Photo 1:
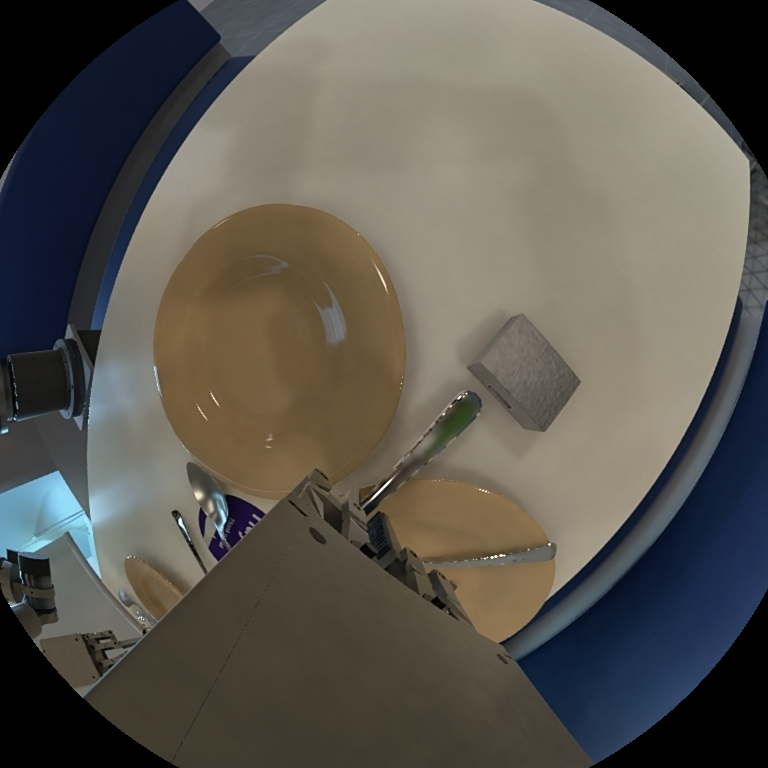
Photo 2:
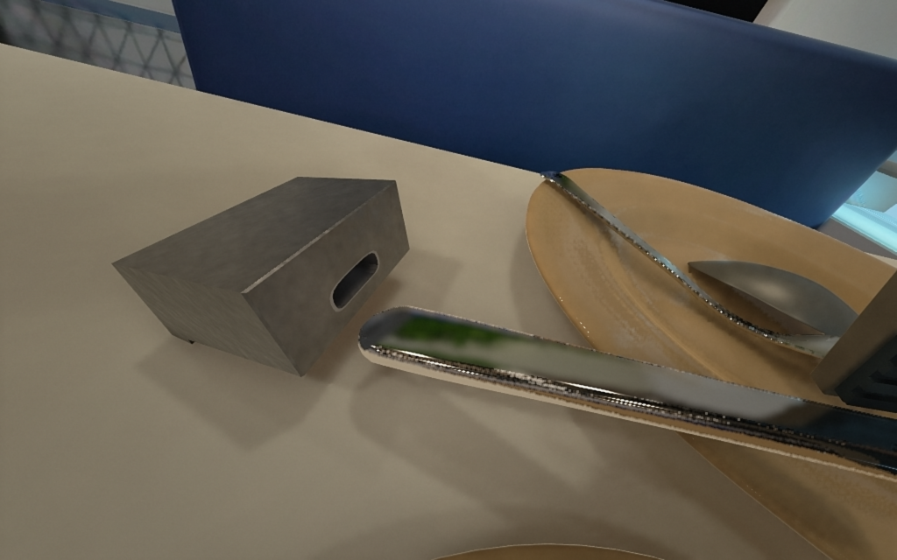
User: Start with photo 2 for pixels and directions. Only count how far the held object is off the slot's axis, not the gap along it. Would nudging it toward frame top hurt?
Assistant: No

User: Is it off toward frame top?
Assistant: No

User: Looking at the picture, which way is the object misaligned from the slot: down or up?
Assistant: Down

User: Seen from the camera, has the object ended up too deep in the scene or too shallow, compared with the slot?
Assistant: Too shallow

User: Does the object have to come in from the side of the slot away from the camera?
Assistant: No

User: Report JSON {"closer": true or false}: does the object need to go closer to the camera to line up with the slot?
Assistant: {"closer": false}
